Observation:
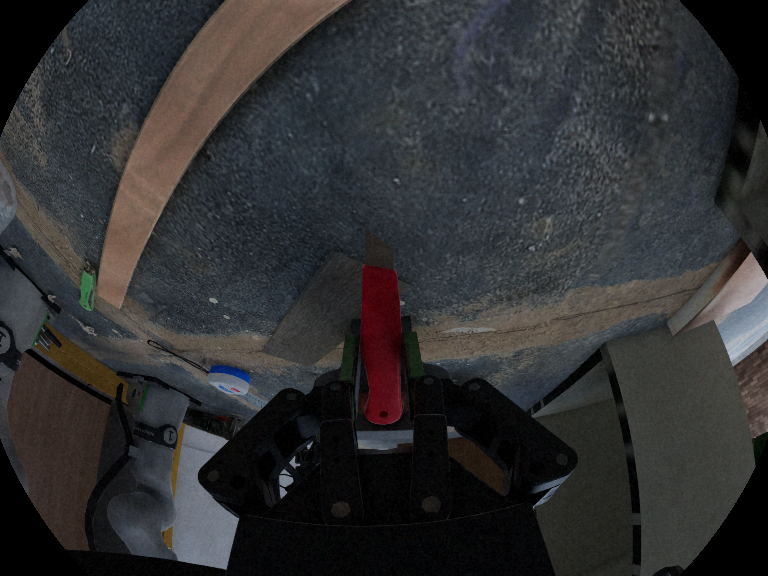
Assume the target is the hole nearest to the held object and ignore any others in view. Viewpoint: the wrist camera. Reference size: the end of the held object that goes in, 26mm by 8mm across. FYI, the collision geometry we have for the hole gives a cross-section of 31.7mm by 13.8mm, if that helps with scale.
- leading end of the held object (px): (383, 421)
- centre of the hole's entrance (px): (382, 402)
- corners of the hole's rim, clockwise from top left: (361, 394), (403, 393), (404, 410), (361, 411)
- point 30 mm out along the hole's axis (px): (381, 391)
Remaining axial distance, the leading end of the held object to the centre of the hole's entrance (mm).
Unclear from nearly end-on: about 0 to 12 mm. A side view would help.
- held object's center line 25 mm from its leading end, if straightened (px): (382, 414)
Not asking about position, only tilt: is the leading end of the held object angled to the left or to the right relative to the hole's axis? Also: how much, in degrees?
0°
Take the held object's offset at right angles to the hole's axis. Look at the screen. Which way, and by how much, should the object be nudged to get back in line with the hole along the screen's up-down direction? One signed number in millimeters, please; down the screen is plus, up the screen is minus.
-14.5 mm
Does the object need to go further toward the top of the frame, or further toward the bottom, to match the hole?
Further toward the top
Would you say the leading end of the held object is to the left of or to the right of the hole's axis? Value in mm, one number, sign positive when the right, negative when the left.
0.7
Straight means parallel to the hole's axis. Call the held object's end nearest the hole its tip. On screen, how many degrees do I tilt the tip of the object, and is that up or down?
24°, up
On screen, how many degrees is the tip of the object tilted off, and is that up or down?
24°, down
